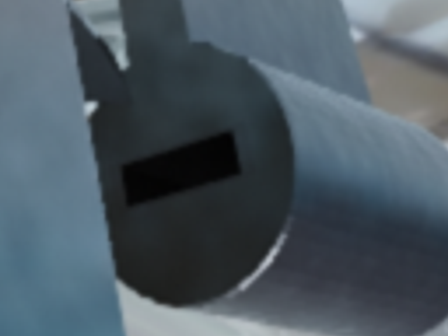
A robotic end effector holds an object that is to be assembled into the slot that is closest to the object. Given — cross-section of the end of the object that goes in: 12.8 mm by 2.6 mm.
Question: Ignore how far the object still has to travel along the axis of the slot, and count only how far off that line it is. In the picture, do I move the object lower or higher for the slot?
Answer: Move it lower in the picture.
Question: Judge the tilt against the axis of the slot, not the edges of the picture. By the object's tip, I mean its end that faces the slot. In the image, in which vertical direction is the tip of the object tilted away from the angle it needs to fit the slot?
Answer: Down
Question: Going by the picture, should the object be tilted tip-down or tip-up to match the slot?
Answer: tip-up
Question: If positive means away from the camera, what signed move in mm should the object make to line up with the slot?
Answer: +6 mm
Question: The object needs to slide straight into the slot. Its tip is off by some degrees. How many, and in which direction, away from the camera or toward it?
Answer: 7 degrees, toward the camera.
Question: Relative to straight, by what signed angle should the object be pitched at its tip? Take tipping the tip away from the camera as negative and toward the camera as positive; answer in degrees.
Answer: -7°
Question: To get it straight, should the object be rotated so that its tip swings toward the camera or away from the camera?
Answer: Away from the camera
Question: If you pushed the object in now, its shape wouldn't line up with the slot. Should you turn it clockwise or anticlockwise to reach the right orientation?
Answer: Turn it clockwise.
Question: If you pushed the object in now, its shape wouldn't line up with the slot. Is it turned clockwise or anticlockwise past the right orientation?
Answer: It's turned anticlockwise past it.
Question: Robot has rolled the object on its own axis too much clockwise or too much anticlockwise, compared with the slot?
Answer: anticlockwise
